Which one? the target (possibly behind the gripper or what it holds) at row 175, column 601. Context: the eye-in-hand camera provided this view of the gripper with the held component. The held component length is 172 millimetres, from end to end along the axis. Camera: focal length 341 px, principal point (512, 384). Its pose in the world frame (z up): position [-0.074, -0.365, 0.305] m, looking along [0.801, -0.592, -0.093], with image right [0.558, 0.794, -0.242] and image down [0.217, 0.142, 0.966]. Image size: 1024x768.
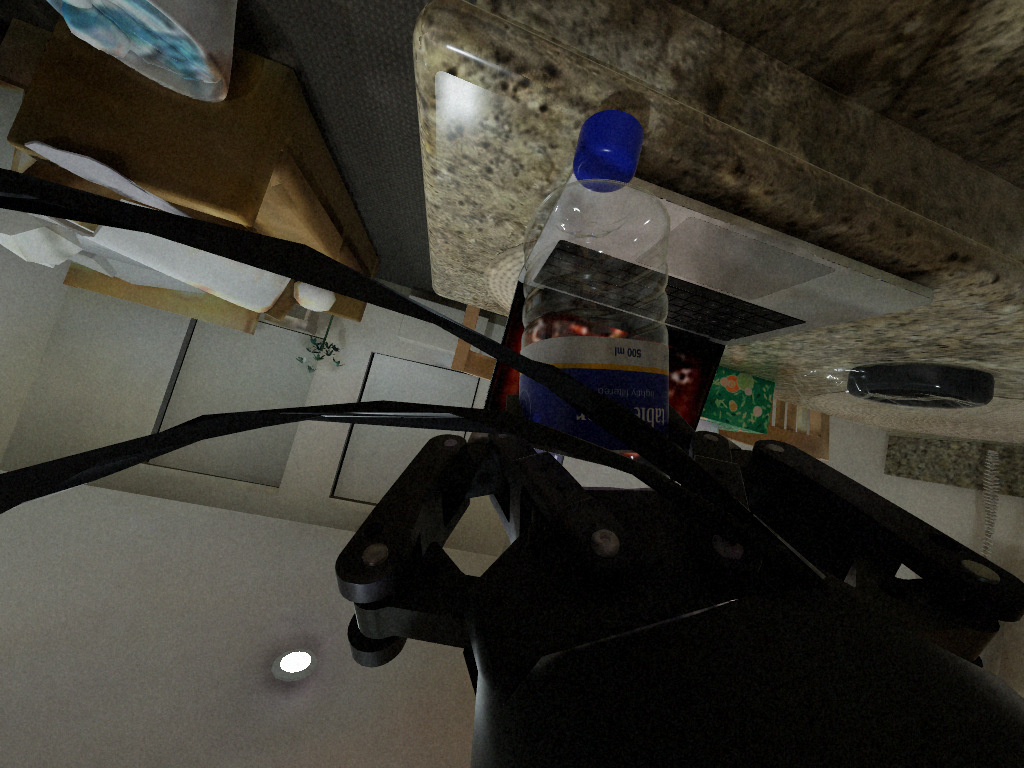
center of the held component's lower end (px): (592, 213)
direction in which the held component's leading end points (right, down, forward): [0.04, -1.00, 0.08]
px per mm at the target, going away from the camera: 1.5
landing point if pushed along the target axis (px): (602, 171)

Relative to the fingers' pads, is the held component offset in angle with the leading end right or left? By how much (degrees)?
right, 1 degree

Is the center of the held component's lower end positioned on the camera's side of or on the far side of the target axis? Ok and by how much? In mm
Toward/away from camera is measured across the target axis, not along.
camera's side, 3 mm

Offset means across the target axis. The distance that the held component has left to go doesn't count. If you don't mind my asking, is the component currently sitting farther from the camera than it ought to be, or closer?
closer

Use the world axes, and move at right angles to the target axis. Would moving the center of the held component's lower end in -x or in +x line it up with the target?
+x

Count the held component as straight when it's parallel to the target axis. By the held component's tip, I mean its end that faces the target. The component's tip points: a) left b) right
a

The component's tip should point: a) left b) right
b

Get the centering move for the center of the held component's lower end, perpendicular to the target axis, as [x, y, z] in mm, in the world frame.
[2.7, -1.3, 0.0]

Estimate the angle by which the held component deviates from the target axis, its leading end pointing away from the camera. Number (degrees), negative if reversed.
-2

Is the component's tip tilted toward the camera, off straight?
Yes.

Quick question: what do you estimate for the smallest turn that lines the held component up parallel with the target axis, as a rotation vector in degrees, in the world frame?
[9, -8, 0]

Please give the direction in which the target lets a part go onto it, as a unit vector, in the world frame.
[0.00, 0.00, -1.00]
